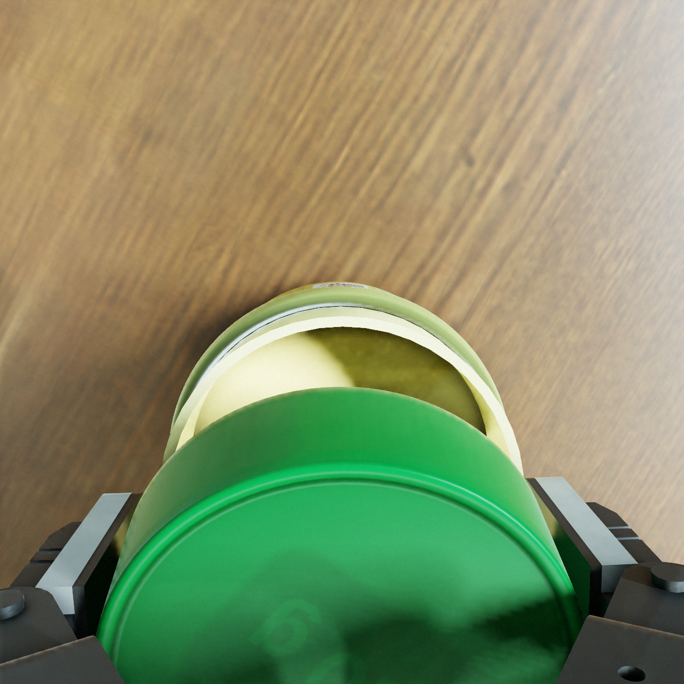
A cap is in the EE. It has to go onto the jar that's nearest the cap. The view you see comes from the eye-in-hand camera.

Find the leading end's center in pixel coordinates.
(338, 583)
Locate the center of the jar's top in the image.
(342, 497)
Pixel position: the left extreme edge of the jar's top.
(157, 506)
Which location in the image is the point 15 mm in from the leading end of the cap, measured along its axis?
(341, 647)
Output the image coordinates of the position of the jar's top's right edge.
(525, 489)
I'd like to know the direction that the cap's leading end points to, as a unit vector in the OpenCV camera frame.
[-0.03, -0.33, 0.94]
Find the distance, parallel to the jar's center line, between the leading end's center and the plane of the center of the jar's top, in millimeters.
8 mm
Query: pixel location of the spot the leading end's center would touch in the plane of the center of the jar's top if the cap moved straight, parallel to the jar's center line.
(337, 564)
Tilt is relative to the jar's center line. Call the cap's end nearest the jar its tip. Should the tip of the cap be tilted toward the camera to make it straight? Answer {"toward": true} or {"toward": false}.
{"toward": false}
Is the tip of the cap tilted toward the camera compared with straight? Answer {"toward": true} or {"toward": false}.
{"toward": true}
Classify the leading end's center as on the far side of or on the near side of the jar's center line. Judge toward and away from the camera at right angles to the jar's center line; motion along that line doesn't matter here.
far side
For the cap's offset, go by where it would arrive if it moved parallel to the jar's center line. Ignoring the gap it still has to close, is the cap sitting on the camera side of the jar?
No
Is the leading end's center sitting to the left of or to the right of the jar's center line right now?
left
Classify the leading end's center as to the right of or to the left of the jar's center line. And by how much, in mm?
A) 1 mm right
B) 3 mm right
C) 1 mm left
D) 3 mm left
C
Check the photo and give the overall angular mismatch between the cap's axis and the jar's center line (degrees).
12.2
